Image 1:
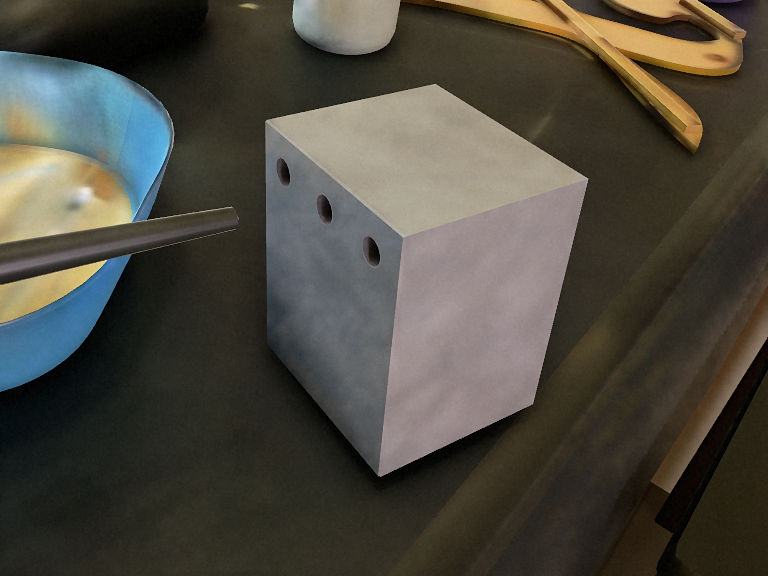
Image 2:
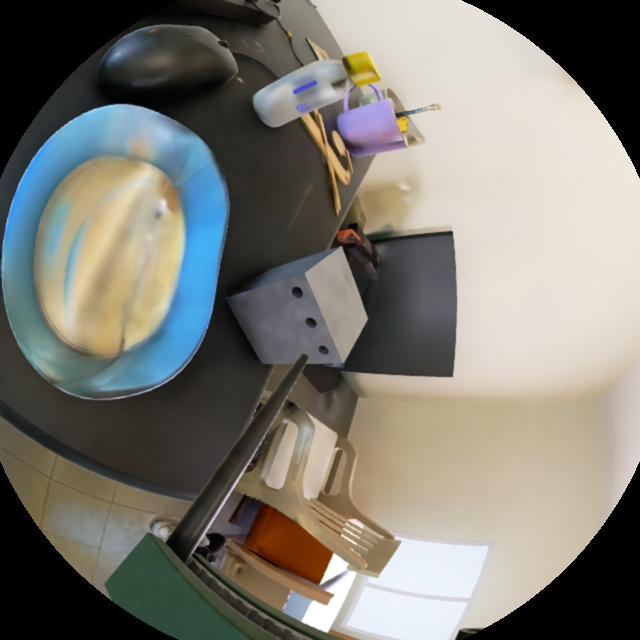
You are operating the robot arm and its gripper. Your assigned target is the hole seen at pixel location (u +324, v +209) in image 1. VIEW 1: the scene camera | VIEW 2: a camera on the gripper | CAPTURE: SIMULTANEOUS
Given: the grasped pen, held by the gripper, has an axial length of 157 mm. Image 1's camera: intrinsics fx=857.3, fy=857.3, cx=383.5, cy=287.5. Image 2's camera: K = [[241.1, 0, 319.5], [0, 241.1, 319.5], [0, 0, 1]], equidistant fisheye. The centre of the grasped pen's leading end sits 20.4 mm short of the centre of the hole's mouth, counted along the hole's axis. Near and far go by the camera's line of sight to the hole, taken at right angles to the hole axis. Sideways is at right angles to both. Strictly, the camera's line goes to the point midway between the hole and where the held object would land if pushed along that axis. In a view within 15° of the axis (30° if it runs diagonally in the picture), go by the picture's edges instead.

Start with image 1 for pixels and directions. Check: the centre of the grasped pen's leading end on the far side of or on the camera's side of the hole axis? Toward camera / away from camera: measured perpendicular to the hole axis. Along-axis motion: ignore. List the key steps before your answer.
Image 1: leading end at [238, 217], hole at [324, 209]
Image 2: leading end at [305, 355], hole at [311, 322]
Let g be the gap along the axis, d the offset away from image 1's camera, and s the offset downward in image 1
s ≈ -2.8 mm
In image 1 it looks 14.8 mm out along the axis: 0.89 g + 0.46 d = 14.8
In image 2 it looks 7.1 mm across the axis (right is positive): -1.0 d + 0.06 s = 7.1
Solving: g = 20.4 mm, d = -7.3 mm
Final answer: camera's side
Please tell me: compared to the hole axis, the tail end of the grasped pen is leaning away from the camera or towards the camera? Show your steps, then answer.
Leading end at [238, 217]
30 mm back along its center line: [64, 251]
If it were straight, that would be at [65, 264]
The difference has a component of 2.1 px towards the camera
At about 1.23 px/mm, that's 2.1 / 1.23 = 1.7 mm
Its tail end leans asin(1.7 / 30) = 3° that way, so its leading end points away from the camera
Final answer: towards
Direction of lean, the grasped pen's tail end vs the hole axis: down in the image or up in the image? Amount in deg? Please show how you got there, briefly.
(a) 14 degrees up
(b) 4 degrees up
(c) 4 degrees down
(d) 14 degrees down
Leading end at [238, 217]
30 mm back along its center line: [64, 251]
If it were straight, that would be at [65, 264]
The difference has a component of 12.3 px up in the image
At about 6.46 px/mm, that's 12.3 / 6.46 = 1.9 mm
Its tail end leans asin(1.9 / 30) = 4° that way, so its leading end points down in the image
Final answer: b
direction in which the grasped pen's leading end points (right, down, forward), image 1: [0.81, -0.22, 0.55]
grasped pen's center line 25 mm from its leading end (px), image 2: [276, 400]
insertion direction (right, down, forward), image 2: [0.43, -0.51, 0.74]
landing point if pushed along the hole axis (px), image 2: [325, 329]
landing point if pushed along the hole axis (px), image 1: [337, 190]
